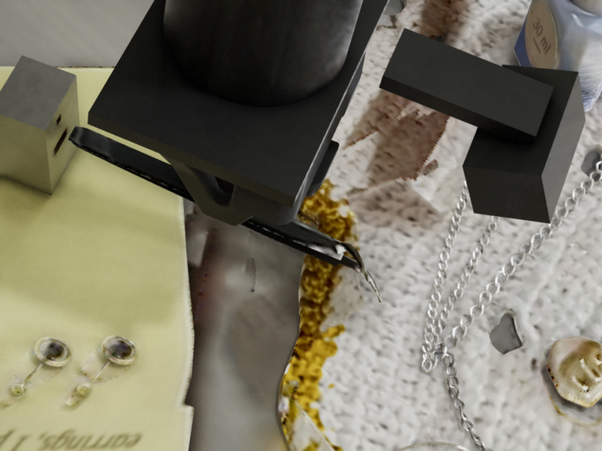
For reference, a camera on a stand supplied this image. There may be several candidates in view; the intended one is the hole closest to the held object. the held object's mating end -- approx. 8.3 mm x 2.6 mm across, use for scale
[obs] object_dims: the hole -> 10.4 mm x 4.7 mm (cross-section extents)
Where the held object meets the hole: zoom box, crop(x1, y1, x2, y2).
crop(40, 70, 150, 180)
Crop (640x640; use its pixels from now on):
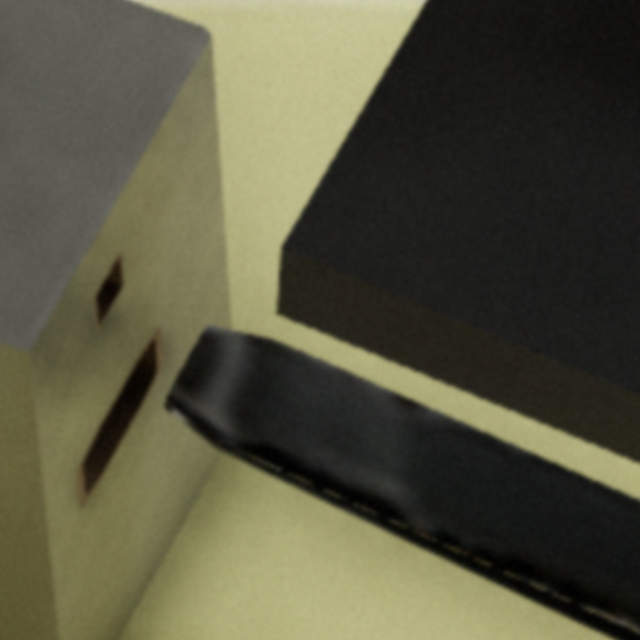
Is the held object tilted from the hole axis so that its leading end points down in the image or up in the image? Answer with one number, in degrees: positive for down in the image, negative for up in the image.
-4
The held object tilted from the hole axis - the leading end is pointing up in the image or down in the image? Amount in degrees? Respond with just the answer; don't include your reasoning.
Up, 4°
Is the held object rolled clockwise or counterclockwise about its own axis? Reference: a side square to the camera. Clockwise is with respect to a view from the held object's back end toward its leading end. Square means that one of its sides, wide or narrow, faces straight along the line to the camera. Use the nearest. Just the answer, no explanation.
Clockwise
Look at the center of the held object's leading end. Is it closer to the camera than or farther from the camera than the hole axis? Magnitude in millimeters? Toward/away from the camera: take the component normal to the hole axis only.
Closer, 1.2 mm
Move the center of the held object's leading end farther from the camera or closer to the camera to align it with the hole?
Farther
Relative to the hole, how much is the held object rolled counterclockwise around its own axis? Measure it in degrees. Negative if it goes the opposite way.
1
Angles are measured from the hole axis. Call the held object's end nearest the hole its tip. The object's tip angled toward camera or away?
toward
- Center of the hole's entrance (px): (120,417)
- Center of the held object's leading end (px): (185,366)
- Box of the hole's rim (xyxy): [83, 340, 157, 493]
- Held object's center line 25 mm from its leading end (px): (551,534)
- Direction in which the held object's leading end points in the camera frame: [-0.91, -0.42, -0.01]
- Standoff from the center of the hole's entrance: 3.1 mm
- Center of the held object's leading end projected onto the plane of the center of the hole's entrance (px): (139,349)
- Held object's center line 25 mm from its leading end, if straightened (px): (555,503)
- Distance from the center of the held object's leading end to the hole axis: 4.5 mm
